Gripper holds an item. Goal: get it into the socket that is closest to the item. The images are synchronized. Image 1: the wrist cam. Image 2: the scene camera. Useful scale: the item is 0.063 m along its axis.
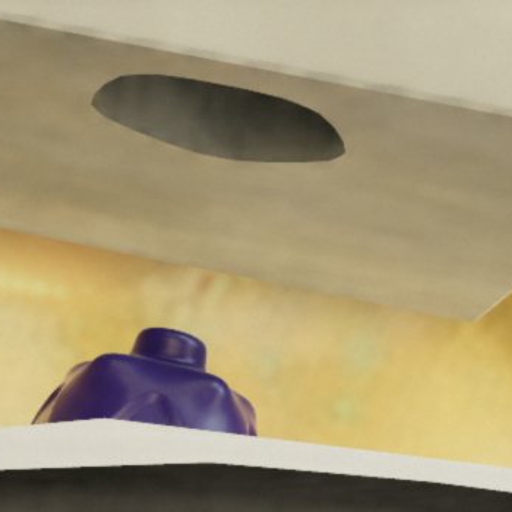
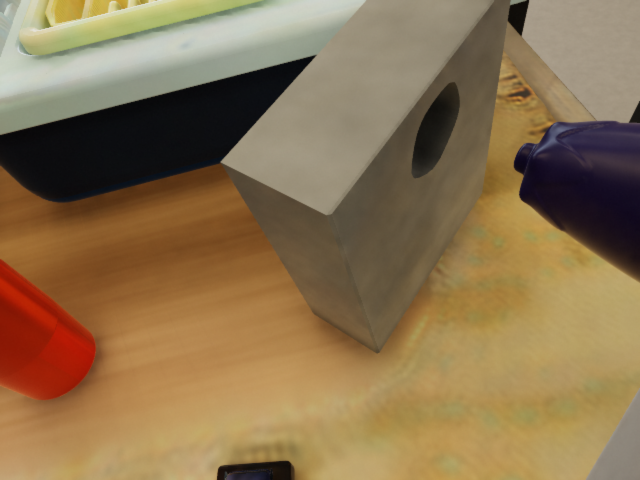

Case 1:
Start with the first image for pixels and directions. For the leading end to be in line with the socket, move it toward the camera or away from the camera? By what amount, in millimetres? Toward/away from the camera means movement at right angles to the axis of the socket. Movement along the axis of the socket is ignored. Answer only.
Away, 1.9 mm

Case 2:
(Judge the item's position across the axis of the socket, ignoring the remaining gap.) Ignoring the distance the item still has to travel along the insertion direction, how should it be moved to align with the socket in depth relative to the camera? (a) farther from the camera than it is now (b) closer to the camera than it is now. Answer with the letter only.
a

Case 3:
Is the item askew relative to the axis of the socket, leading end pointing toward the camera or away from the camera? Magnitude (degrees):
Away, 3 deg

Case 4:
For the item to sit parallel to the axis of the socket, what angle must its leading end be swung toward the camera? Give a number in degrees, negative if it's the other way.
3

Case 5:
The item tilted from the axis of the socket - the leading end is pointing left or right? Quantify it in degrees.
Right, 1 deg
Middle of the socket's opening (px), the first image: [217, 122]
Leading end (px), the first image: [174, 331]
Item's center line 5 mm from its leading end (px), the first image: [163, 380]
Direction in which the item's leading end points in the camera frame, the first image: [0.23, -0.97, 0.05]
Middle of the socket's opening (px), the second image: [436, 132]
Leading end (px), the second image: [517, 155]
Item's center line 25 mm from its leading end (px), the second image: [631, 192]
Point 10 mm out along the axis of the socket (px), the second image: [471, 145]
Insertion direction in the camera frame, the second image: [-0.79, -0.42, 0.44]
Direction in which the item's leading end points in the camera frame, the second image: [-0.77, -0.41, 0.49]
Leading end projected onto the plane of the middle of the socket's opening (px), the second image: [436, 127]
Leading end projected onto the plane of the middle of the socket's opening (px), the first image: [220, 117]

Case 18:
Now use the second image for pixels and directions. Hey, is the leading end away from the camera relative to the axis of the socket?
No

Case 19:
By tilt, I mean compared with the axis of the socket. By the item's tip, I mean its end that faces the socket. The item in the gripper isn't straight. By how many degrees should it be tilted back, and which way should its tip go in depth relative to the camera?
3°, tip toward the camera

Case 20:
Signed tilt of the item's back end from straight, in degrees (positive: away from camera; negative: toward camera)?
-3°
